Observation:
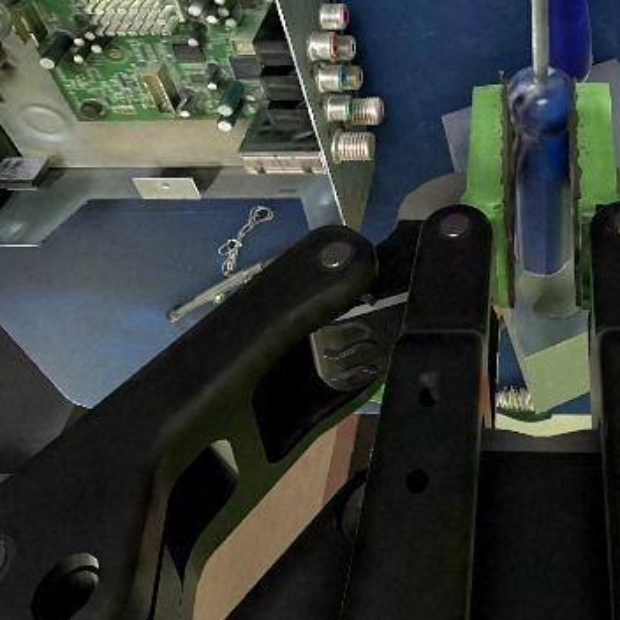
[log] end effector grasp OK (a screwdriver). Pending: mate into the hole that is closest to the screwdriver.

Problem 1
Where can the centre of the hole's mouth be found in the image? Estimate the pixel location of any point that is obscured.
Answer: (555, 282)
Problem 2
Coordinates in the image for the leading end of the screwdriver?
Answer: (543, 253)
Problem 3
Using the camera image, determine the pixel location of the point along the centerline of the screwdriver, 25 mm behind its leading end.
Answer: (542, 189)
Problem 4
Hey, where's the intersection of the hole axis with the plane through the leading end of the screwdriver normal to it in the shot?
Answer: (550, 243)
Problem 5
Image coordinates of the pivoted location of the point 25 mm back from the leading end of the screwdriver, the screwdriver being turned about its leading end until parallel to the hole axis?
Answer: (533, 191)
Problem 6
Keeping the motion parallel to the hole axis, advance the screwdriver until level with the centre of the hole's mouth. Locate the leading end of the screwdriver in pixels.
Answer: (548, 293)
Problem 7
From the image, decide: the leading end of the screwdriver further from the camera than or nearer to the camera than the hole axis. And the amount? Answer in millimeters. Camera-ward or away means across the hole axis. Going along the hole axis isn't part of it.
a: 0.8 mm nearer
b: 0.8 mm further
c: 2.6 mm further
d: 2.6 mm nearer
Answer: d
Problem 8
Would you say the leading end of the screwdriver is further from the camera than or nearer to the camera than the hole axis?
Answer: nearer
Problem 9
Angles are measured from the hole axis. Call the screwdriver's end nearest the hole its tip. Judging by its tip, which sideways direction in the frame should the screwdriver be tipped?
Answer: Right
